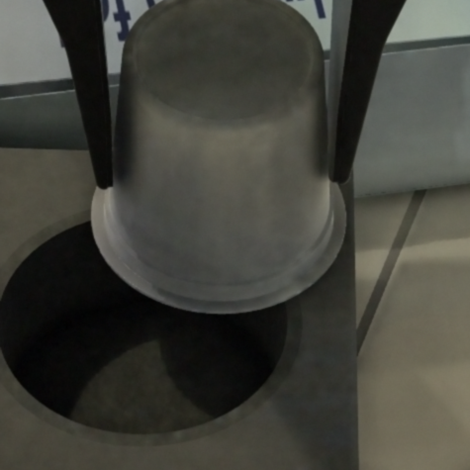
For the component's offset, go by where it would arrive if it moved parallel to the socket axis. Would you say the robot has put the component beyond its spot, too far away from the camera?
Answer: Yes
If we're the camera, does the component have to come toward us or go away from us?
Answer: toward us
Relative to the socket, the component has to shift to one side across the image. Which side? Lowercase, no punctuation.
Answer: left
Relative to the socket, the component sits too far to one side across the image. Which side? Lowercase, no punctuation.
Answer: right
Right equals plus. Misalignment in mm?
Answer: 14.8 mm
